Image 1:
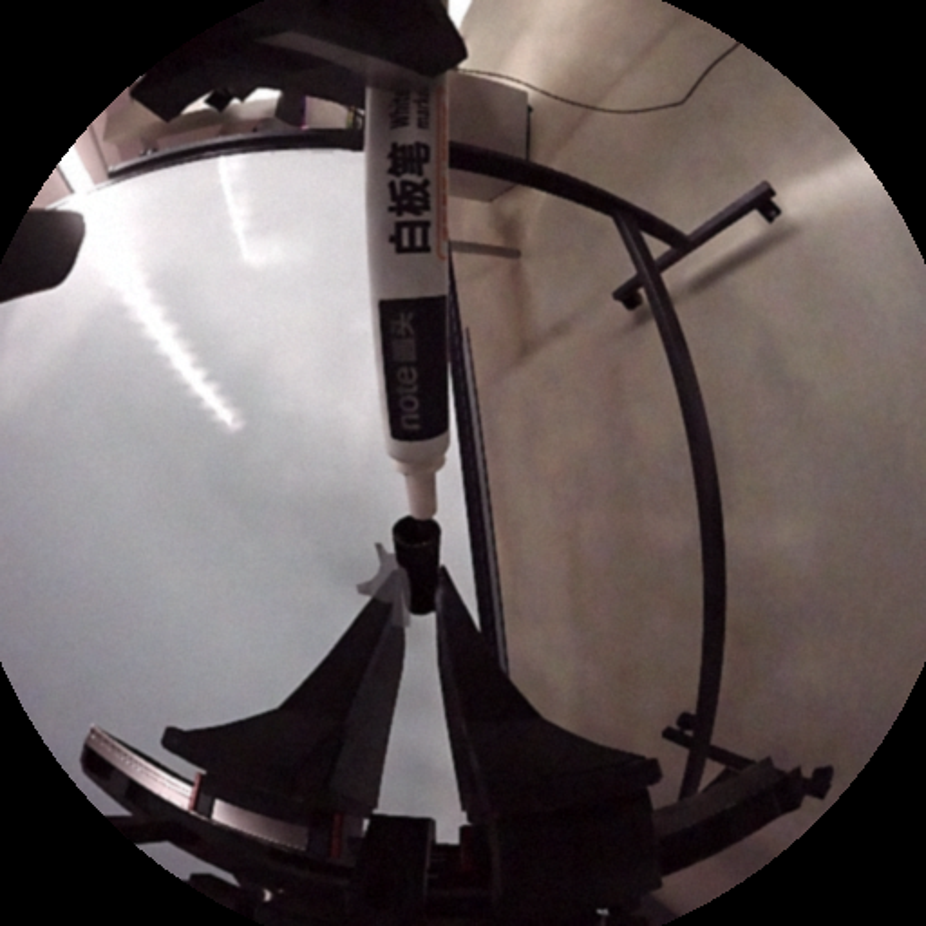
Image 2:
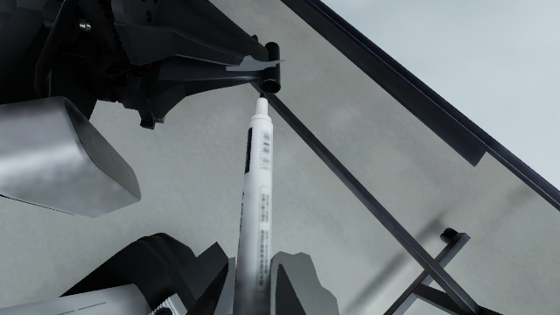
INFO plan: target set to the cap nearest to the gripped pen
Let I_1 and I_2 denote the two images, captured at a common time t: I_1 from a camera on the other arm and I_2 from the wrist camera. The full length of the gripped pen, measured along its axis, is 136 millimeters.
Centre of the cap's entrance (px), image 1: (416, 529)
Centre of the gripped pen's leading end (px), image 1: (425, 532)
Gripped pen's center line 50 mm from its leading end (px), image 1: (411, 345)
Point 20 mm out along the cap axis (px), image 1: (414, 471)
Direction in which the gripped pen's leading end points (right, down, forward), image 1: [0.00, 0.85, 0.53]
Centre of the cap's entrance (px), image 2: (270, 87)
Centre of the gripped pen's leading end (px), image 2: (262, 92)
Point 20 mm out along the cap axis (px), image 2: (269, 112)
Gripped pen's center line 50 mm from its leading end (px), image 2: (259, 159)
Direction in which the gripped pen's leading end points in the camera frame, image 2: [0.00, -0.89, 0.45]
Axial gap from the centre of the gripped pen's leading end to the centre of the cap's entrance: 3.3 mm
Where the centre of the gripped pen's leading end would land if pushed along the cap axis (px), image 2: (262, 88)
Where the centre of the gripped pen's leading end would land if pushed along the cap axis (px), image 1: (425, 540)
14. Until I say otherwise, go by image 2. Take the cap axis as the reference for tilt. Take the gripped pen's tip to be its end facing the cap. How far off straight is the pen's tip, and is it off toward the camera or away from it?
3.2°, away from the camera
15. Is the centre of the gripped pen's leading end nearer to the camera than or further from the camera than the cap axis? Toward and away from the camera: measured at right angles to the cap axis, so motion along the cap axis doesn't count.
Further
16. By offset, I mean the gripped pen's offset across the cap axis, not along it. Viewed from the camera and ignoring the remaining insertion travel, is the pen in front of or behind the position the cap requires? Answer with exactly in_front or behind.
behind
